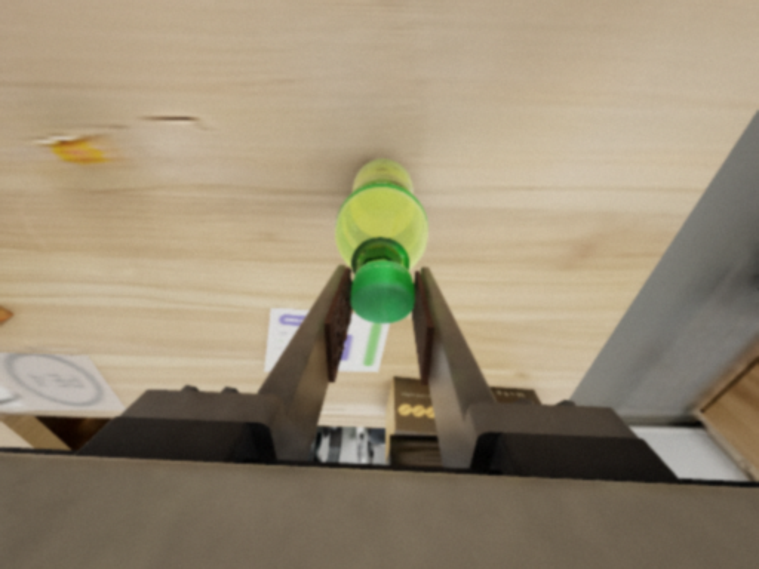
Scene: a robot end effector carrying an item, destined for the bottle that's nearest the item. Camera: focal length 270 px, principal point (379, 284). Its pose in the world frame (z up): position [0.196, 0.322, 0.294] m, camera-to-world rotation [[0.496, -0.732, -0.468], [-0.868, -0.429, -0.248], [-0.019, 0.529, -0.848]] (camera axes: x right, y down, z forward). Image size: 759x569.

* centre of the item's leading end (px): (383, 282)
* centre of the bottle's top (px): (379, 277)
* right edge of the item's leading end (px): (412, 283)
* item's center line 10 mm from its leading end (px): (382, 297)
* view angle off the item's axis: 45°
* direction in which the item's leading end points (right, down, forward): [0.03, -0.71, 0.70]
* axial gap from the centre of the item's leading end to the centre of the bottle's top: 5 mm
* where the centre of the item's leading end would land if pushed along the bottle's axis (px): (383, 277)
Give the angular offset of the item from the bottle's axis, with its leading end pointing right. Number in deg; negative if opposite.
0
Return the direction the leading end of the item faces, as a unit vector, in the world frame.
[0.21, 0.11, -0.97]
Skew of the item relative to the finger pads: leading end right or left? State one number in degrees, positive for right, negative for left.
-1
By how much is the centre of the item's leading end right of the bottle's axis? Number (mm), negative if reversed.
2
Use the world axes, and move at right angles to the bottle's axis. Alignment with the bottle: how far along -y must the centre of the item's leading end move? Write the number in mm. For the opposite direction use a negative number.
-1
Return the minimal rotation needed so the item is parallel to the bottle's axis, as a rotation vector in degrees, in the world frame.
[-6, 12, 0]
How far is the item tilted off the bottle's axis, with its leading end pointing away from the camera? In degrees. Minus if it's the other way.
-13
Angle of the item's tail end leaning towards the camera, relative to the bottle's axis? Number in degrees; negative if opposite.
-13
